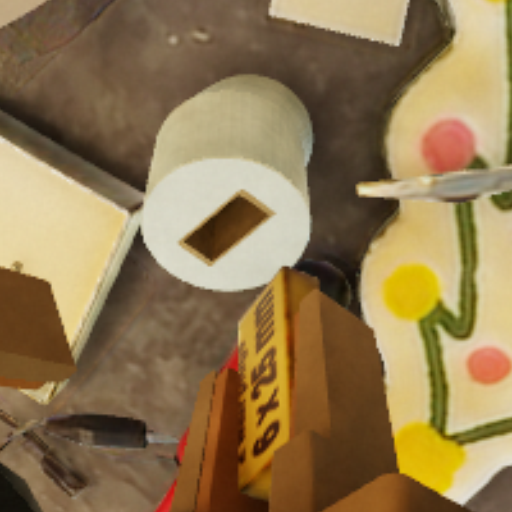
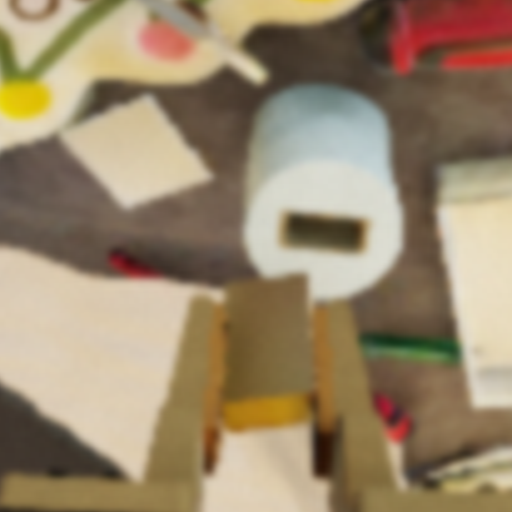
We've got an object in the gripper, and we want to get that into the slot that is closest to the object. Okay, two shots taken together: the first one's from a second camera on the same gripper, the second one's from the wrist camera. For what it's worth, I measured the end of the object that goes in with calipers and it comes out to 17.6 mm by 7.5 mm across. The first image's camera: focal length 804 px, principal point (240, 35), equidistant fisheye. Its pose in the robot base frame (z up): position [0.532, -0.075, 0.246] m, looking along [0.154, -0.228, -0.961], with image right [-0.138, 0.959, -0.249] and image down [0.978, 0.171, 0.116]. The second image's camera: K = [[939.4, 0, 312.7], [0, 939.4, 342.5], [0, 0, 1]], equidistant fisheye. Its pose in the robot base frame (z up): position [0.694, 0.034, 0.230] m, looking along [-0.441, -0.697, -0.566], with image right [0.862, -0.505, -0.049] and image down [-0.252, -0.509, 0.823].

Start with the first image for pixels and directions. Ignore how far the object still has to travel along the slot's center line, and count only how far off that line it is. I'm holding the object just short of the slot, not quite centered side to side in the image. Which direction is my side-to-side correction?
Leftward.
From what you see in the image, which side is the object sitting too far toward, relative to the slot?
The right
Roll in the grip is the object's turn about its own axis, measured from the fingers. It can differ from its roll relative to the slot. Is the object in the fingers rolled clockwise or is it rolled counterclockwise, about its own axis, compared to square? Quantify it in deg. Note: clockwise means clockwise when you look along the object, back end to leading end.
11° counterclockwise
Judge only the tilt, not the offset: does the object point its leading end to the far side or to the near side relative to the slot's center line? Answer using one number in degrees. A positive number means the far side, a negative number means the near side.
0
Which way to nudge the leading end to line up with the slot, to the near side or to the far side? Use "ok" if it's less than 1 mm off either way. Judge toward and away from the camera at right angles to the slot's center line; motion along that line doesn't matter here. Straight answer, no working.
Far side
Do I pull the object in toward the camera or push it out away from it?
Push it out away from the camera, 8.4 mm.
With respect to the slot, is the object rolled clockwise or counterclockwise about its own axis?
Counterclockwise
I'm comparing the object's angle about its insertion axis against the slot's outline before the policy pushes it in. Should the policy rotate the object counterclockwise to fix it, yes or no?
No.
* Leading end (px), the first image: (276, 297)
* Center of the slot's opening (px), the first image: (225, 228)
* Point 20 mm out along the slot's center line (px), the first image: (222, 286)
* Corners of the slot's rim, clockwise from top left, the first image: (182, 241), (239, 192), (269, 215), (211, 262)
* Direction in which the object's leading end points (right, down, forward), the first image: [0.02, -0.40, 0.91]
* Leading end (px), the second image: (269, 291)
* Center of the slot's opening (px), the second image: (323, 233)
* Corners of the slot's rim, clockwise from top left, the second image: (286, 212), (365, 220), (360, 253), (282, 245)
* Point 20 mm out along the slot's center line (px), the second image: (328, 275)
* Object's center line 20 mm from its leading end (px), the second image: (270, 346)
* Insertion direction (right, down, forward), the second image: [-0.04, -0.57, 0.82]
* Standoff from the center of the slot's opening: 32.7 mm
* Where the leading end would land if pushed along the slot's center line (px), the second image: (269, 220)
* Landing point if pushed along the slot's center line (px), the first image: (273, 199)
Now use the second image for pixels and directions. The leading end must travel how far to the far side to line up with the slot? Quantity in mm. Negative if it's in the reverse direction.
+4.2
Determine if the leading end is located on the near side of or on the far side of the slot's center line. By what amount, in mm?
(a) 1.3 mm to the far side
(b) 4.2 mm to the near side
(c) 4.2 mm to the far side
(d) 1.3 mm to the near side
b
